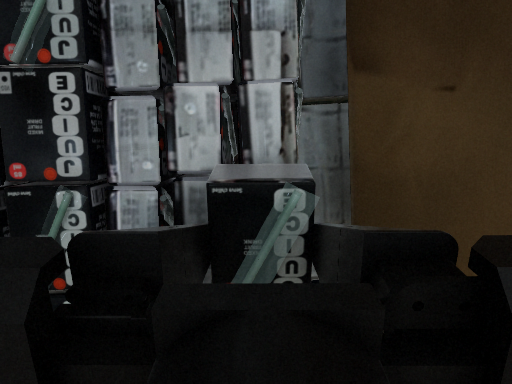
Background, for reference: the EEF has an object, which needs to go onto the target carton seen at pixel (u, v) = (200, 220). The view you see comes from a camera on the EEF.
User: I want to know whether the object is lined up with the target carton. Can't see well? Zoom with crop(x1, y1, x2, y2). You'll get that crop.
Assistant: crop(140, 70, 410, 340)
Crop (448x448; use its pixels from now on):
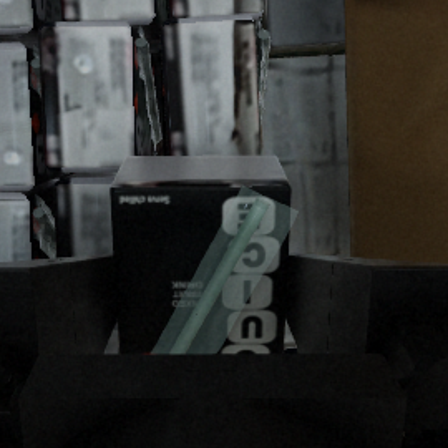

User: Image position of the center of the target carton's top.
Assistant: (100, 250)

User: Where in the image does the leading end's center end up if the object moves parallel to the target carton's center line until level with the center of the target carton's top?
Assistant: (201, 238)

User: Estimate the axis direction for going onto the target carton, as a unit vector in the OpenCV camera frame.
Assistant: [0.02, -0.14, 0.99]

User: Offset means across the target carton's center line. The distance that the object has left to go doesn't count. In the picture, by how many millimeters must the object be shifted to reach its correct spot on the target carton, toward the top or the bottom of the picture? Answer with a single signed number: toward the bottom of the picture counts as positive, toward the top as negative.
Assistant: +4.3 mm

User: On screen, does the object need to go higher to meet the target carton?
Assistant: No

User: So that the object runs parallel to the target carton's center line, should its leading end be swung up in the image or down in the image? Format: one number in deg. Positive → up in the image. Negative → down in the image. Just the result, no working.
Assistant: -11

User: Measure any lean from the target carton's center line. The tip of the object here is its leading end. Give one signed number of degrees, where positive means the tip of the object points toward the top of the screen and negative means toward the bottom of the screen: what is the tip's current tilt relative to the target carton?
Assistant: 11

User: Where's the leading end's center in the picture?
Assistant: (201, 244)

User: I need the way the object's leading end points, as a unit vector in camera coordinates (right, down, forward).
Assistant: [0.02, -0.33, 0.94]

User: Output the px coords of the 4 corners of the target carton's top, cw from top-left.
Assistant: (51, 177), (144, 177), (147, 320), (57, 320)

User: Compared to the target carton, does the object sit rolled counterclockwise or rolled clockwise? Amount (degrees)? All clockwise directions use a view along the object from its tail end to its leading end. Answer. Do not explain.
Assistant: 0 degrees

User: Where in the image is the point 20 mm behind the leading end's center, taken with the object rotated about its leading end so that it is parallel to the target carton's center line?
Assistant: (201, 259)
